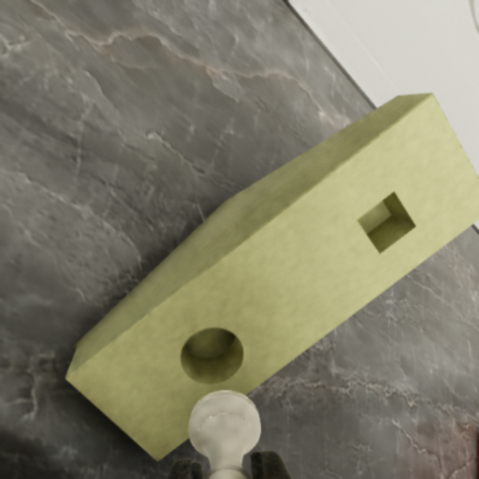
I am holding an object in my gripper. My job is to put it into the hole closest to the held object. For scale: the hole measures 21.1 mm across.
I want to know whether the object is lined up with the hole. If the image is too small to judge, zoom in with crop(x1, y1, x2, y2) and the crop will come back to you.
crop(100, 229, 350, 479)
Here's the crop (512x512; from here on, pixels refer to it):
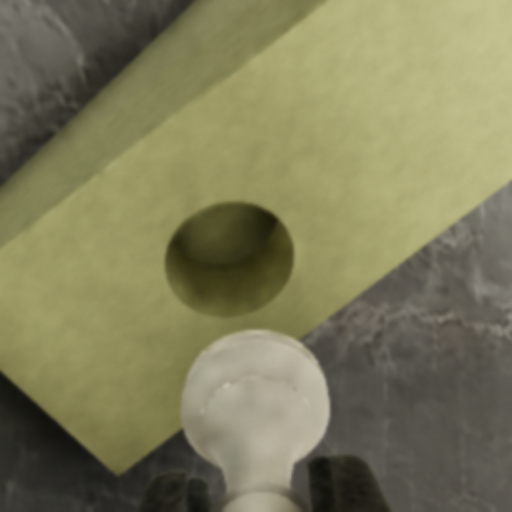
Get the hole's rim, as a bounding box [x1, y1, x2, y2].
[164, 201, 294, 317]
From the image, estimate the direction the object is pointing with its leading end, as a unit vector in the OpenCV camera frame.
[-0.06, -0.28, 0.96]
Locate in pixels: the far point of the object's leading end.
(265, 444)
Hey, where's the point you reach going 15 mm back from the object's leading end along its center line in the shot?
(258, 477)
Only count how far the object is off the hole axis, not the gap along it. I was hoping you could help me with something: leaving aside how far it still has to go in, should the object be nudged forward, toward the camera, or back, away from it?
back
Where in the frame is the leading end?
(254, 387)
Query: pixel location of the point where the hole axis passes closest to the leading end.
(255, 400)
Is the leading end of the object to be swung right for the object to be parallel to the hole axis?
No
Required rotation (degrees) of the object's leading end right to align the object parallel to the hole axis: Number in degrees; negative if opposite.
-5
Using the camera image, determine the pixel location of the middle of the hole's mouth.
(230, 260)
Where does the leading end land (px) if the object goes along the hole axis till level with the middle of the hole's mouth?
(229, 249)
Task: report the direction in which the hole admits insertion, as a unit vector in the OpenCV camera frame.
[-0.15, -0.27, 0.95]
